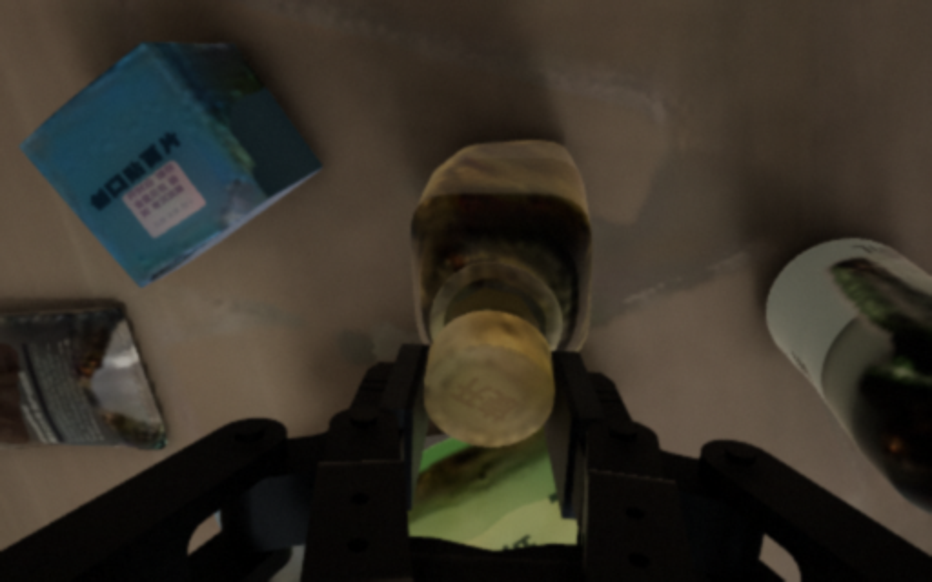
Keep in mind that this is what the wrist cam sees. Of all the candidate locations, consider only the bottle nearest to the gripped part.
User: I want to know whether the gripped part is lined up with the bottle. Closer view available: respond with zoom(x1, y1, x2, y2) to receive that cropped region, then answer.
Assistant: zoom(380, 280, 570, 470)
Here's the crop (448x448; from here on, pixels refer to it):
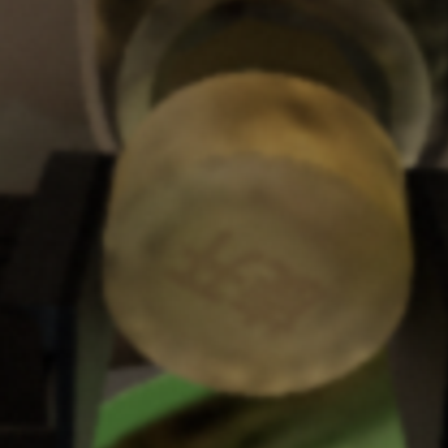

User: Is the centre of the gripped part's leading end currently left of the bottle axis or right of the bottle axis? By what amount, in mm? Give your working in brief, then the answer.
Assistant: Leading end at [258, 193], bottle at [260, 161]
Gap along the axis ≈ 6.6 mm
Pushed straight on, it lands at [262, 164]
Its miss has a component of 2.9 px right
Scale that way ≈ 9.43 px/mm
Offset = 2.9 / 9.43 = 0.3 mm
=> Right, 0.3 mm

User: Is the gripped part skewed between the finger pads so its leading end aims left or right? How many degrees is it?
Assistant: Left, 1°

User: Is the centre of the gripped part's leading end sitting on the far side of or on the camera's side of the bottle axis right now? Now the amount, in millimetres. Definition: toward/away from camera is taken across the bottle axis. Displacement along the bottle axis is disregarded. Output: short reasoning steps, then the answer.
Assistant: Leading end at [258, 193], bottle at [260, 161]
Gap along the axis ≈ 6.6 mm
Pushed straight on, it lands at [262, 164]
Its miss has a component of 2.8 px away from the camera
Scale that way ≈ 8.47 px/mm
Offset = 2.8 / 8.47 = 0.3 mm
=> Far side, 0.3 mm

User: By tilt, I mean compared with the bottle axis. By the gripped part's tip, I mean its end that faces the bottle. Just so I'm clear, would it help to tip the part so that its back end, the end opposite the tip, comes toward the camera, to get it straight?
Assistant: Yes

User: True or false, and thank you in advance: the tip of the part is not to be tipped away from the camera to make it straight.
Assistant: False
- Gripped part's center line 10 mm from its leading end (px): [260, 251]
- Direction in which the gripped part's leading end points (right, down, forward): [0.01, -0.47, 0.88]
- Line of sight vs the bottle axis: 26°
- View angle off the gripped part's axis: 34°
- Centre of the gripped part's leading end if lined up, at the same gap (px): [255, 189]
